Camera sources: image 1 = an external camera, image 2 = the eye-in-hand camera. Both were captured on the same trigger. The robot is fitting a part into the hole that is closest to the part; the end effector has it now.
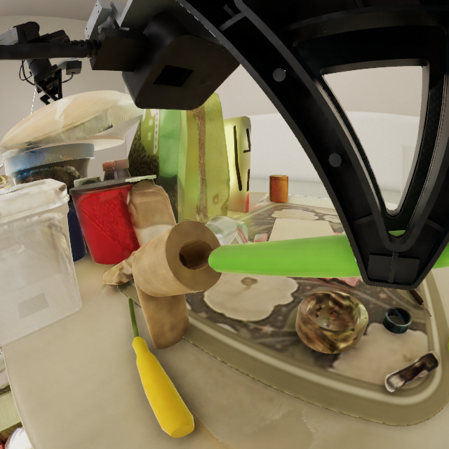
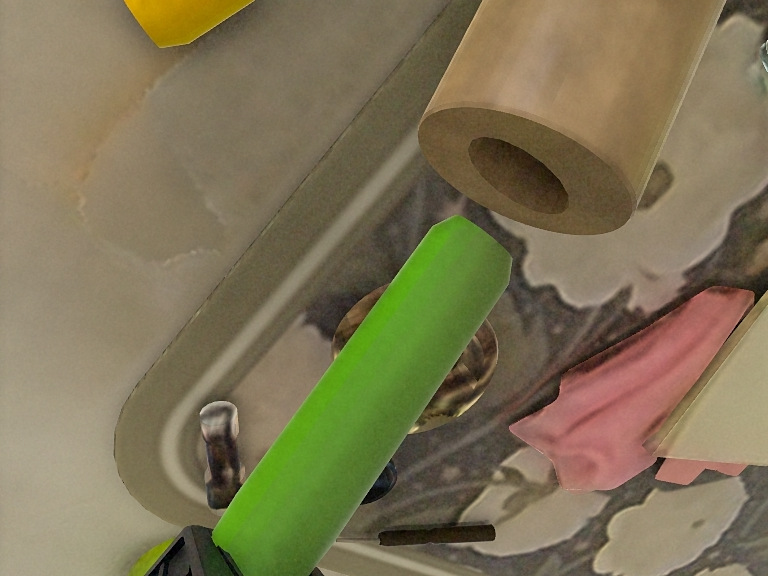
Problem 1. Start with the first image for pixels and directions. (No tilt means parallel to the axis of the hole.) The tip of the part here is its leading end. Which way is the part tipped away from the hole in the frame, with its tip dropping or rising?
rising
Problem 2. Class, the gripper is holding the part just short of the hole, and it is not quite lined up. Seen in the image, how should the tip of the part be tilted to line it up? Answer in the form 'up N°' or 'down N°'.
down 13°
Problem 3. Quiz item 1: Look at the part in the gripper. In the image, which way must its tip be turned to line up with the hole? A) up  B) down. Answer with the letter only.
B
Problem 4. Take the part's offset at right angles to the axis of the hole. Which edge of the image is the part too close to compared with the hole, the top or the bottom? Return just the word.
bottom
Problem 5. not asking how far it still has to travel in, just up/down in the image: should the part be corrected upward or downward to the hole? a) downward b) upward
b
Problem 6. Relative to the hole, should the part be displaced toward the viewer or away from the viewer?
Toward the viewer
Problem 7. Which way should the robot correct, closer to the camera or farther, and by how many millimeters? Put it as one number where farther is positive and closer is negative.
-3.6 mm
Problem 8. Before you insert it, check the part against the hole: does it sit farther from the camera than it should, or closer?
Farther
